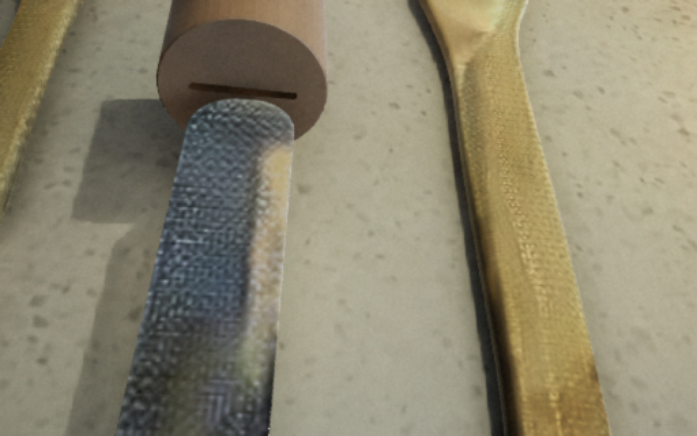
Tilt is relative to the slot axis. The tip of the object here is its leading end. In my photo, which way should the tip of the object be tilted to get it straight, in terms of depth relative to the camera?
Away from the camera
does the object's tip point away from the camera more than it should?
no
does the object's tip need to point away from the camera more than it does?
yes
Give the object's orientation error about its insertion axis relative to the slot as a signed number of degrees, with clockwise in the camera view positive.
-6°
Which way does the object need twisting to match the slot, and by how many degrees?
Clockwise, 6°
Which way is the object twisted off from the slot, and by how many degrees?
Counterclockwise, 6°
